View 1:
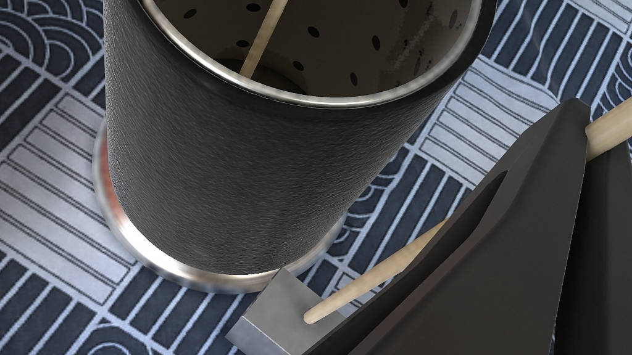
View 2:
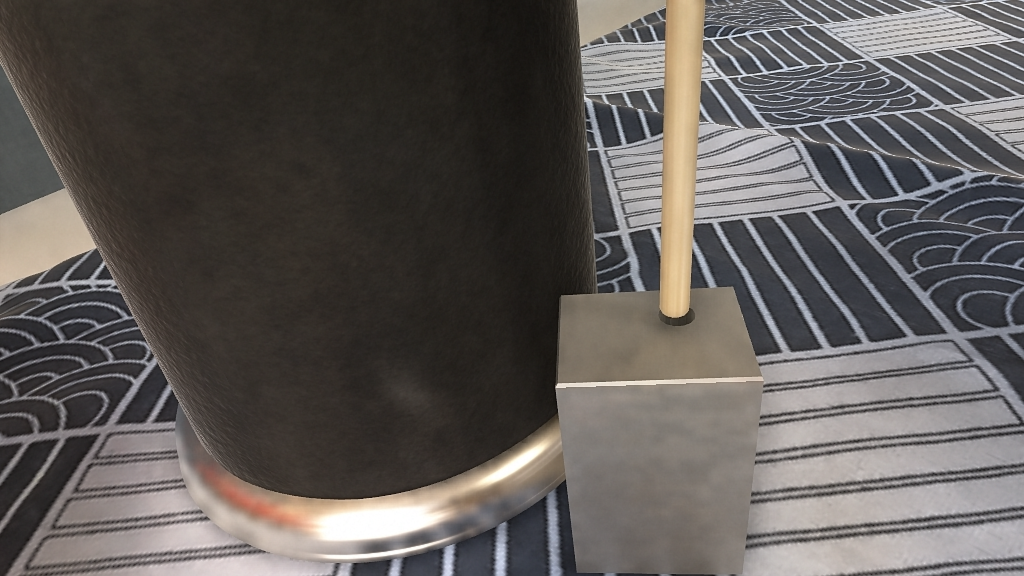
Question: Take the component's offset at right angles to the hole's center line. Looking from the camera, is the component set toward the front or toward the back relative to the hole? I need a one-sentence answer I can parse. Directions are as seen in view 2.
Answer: It is set toward the front.

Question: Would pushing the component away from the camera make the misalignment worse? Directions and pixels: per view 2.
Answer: No

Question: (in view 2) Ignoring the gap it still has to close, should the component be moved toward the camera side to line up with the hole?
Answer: No

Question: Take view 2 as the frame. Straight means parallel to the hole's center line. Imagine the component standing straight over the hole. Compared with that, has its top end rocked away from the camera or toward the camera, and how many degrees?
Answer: Toward the camera, 2 degrees.
